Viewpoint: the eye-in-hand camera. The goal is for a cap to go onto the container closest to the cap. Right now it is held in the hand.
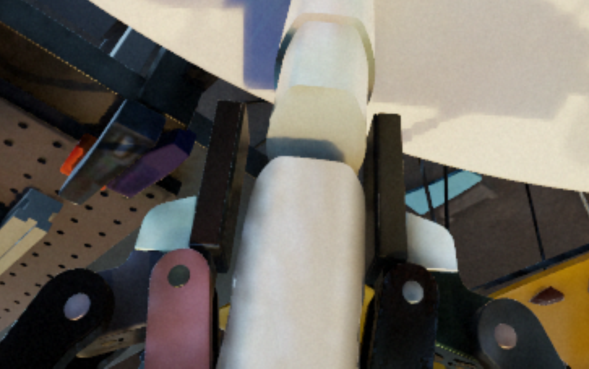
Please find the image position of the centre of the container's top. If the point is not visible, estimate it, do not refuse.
(316, 148)
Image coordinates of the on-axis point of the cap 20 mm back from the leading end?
(298, 288)
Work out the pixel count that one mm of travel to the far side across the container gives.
2.8
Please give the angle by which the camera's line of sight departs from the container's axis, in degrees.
48
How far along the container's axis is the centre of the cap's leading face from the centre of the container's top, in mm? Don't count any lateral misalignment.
5 mm
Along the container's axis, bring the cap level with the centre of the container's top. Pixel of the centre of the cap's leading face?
(309, 189)
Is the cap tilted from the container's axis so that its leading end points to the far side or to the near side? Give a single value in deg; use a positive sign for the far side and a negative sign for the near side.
-10
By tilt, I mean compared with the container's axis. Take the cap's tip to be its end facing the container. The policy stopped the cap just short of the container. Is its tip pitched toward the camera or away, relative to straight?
Its tip is pitched toward the camera.
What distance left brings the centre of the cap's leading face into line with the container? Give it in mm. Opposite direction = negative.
-1
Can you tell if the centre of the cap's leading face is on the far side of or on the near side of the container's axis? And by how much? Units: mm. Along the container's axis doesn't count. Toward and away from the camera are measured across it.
16 mm to the far side
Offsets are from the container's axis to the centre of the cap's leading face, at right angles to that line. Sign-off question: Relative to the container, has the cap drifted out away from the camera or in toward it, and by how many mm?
Out away from the camera, 16 mm
